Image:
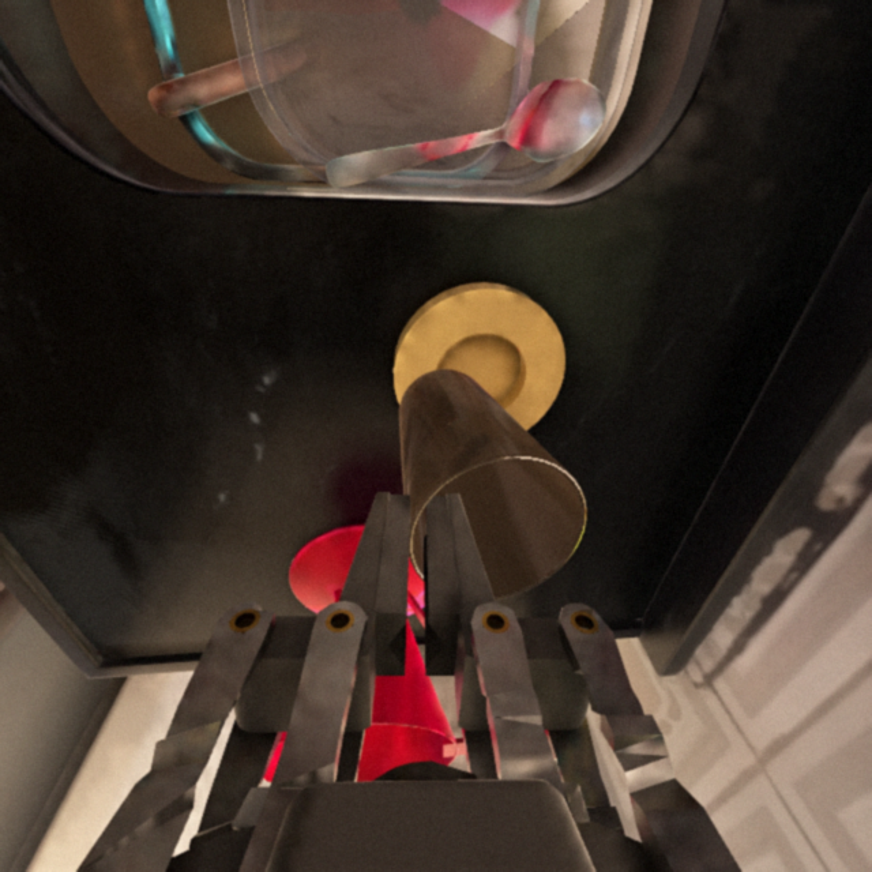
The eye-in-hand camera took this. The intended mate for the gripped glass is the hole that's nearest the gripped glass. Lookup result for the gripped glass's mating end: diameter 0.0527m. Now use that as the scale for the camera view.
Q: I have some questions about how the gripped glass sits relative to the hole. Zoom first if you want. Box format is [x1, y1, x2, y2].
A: [160, 190, 620, 650]
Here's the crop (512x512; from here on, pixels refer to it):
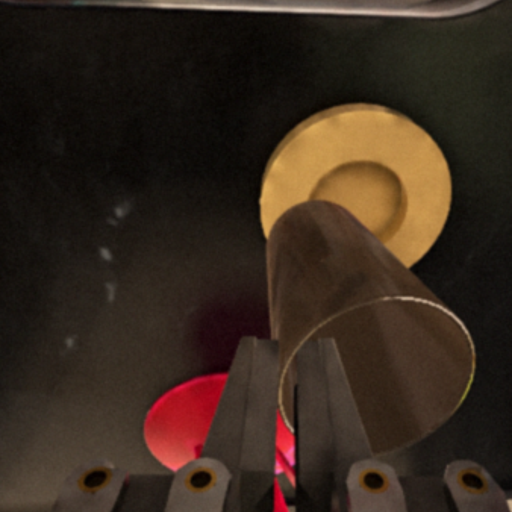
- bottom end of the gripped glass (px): (314, 245)
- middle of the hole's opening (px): (357, 210)
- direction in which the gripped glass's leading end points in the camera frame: [-0.17, -0.45, 0.88]
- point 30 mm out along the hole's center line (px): (368, 238)
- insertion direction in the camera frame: [-0.09, -0.55, 0.83]
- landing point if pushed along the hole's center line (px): (313, 240)
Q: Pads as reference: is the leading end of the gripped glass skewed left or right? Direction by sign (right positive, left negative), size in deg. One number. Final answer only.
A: -8
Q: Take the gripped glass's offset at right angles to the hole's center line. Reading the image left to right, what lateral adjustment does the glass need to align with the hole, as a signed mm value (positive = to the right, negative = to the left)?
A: +26.9 mm
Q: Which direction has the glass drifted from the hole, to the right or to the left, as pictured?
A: It has drifted to the left.
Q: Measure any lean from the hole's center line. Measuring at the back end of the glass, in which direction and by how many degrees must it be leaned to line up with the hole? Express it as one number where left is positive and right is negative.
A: +6°
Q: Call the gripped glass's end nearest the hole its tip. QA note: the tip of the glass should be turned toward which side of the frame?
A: Right
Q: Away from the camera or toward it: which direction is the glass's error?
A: Away from the camera.
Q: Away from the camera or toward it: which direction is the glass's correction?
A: Toward the camera.
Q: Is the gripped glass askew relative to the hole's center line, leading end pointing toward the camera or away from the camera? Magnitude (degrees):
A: away, 5°
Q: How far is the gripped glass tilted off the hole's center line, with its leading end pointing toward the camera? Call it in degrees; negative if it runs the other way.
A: -5
